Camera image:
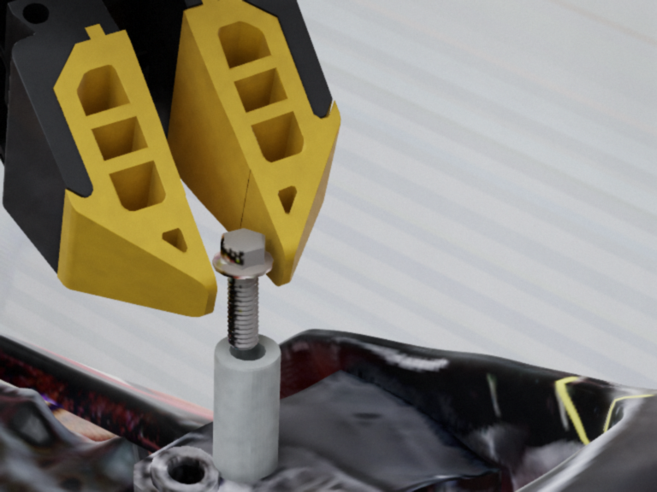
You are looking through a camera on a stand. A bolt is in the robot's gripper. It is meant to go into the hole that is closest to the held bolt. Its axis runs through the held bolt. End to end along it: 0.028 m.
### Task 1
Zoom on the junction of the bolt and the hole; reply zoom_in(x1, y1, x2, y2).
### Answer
zoom_in(150, 200, 340, 390)
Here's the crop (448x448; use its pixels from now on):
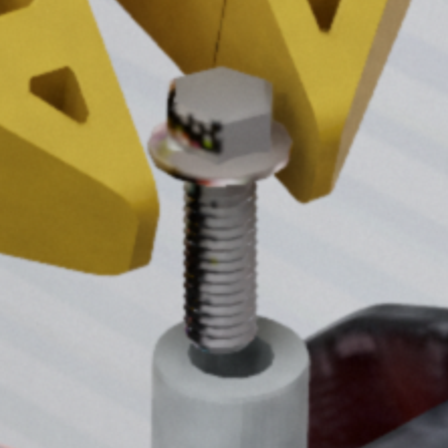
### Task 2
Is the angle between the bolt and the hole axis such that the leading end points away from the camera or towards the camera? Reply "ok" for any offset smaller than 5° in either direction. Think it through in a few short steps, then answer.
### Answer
If it were straight, the bolt would be seen about 57° from end-on
It's seen about 59° from end-on
Its upper end leans 59 - 57 = 2° away from the camera, so its leading end points towards the camera
Answer: ok
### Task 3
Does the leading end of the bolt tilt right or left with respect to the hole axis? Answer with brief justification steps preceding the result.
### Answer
Leading end at (220, 339)
20 mm back along its center line: (217, 160)
If it were straight, that would be at (224, 164)
The difference has a component of 7.0 px left
At about 10.51 px/mm, that's 7.0 / 10.51 = 0.7 mm
Its upper end leans asin(0.7 / 20) = 2° that way, so its leading end points right
Answer: Right
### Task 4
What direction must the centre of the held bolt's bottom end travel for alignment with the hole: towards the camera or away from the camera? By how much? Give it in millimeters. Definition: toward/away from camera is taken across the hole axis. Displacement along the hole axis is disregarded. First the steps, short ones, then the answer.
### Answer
Leading end at (220, 339), hole at (231, 354)
Gap along the axis ≈ 2.0 mm
Pushed straight in, it lands at (220, 356)
Its miss has a component of 2.1 px towards the camera
Scale that way ≈ 5.67 px/mm
Offset = 2.1 / 5.67 = 0.4 mm
Answer: Away, 0.4 mm
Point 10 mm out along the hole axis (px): (233, 268)
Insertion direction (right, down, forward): [-0.03, 0.86, 0.52]
